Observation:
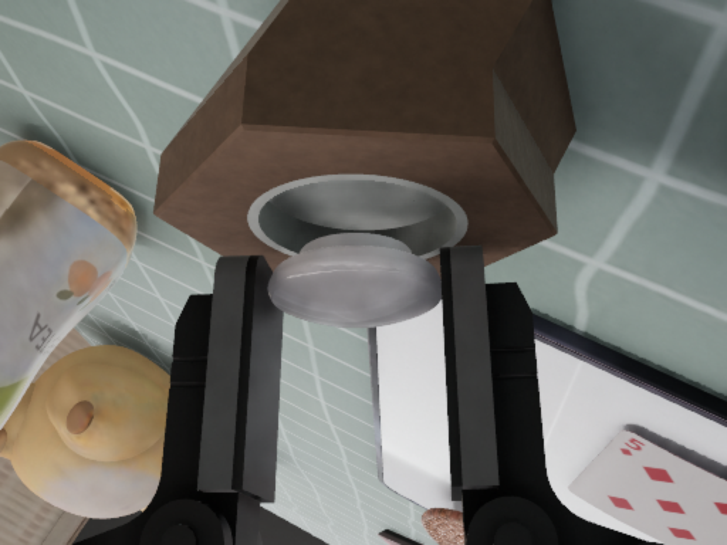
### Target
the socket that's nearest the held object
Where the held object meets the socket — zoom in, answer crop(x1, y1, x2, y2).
crop(230, 50, 570, 390)
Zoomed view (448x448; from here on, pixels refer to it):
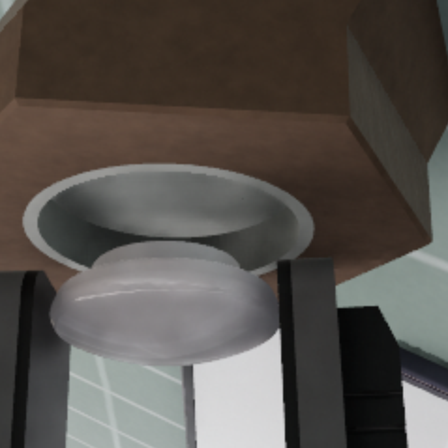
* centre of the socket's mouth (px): (168, 232)
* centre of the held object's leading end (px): (166, 271)
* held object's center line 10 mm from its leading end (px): (165, 343)
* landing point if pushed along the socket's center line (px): (167, 238)
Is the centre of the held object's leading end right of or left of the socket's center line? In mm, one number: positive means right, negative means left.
-0.1
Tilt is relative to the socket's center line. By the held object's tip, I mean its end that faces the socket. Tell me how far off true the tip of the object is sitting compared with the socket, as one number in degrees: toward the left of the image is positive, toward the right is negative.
1.6°
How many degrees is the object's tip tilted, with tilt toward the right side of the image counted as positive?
-1.6°
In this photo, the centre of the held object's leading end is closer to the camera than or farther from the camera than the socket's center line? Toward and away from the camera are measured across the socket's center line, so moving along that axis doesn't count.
farther
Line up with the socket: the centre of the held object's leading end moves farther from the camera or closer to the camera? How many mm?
2.0 mm closer
